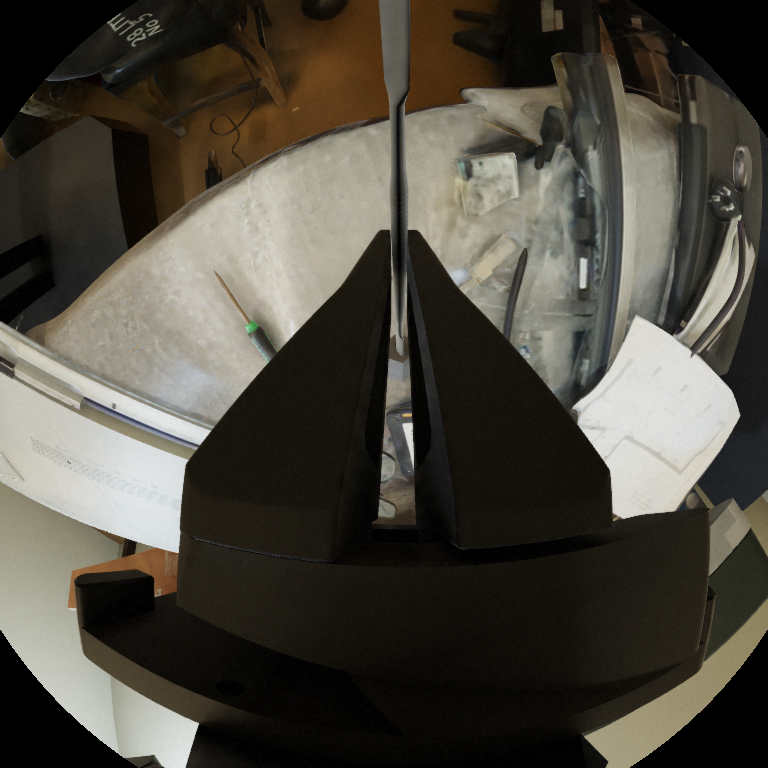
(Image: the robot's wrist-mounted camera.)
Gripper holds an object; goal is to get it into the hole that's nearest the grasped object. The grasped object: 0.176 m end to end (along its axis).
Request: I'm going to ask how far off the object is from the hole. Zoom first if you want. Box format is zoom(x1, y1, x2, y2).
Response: zoom(350, 300, 450, 400)
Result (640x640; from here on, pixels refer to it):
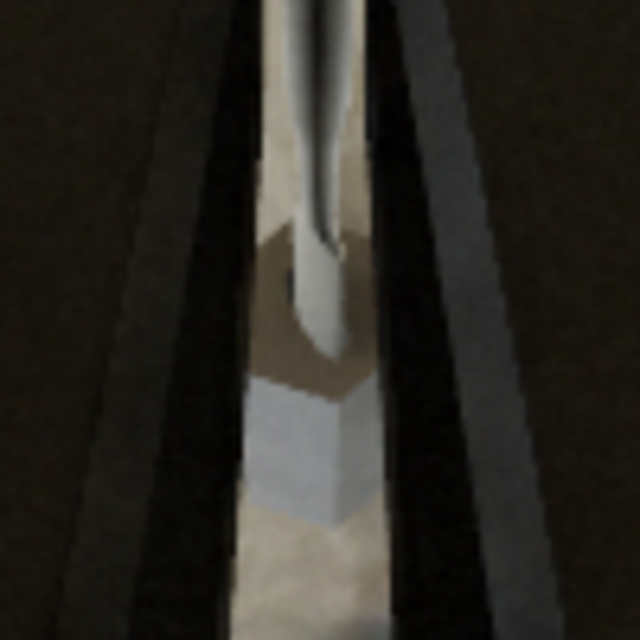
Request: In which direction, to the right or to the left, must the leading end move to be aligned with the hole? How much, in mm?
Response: left, 0.1 mm
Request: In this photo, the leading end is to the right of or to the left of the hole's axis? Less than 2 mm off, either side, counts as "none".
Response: none
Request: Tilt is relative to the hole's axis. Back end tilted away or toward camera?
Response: toward
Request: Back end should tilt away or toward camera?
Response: away
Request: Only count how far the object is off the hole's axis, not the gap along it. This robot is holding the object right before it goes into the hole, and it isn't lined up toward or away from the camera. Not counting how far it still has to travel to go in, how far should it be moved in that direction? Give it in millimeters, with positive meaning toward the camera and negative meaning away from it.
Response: -3.6 mm
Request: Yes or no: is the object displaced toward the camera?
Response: Yes
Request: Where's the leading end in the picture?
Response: (318, 343)
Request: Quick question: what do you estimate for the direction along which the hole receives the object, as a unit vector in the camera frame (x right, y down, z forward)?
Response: [0.05, 0.27, 0.96]
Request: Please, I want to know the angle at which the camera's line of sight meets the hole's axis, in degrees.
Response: 22°
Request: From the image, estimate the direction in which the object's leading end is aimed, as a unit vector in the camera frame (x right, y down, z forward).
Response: [0.05, 0.20, 0.98]
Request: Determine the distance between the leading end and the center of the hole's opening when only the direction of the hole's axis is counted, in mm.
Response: 0.2 mm
